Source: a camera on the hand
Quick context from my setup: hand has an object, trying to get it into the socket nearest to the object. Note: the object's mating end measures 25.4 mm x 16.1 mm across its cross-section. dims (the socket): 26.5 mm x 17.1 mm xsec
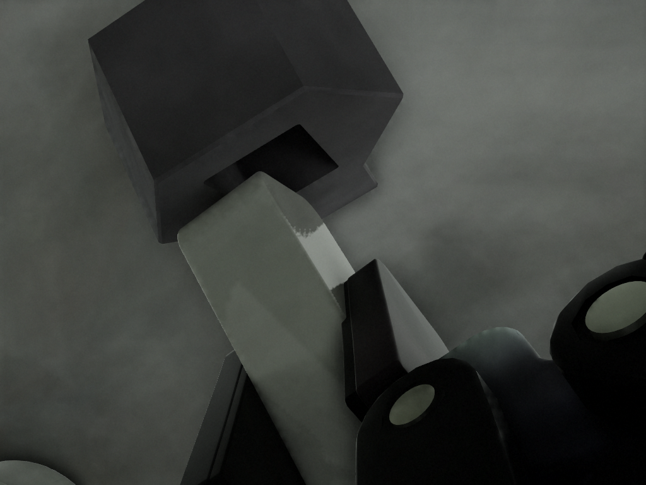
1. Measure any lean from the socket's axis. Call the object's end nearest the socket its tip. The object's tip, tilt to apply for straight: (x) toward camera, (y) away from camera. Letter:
x

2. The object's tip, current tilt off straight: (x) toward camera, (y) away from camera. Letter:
y

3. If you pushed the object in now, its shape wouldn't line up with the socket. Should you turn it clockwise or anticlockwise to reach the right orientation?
Turn it clockwise.

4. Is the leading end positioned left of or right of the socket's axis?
Left

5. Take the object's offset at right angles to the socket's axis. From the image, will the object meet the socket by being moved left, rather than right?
No

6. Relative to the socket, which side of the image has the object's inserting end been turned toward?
Left

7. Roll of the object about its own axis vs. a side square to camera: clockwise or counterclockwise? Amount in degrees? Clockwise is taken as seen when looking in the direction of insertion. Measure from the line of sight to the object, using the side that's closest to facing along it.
Counterclockwise, 15.9°

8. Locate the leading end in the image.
(245, 211)

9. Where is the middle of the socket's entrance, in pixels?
(278, 173)

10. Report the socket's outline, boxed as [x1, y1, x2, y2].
[201, 122, 339, 212]

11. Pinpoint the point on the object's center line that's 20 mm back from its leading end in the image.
(305, 313)

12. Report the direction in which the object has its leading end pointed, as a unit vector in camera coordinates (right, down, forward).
[-0.50, -0.81, 0.32]

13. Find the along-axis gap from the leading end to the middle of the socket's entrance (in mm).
3.4 mm

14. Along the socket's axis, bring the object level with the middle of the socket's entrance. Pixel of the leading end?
(237, 194)

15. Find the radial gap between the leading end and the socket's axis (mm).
7.7 mm
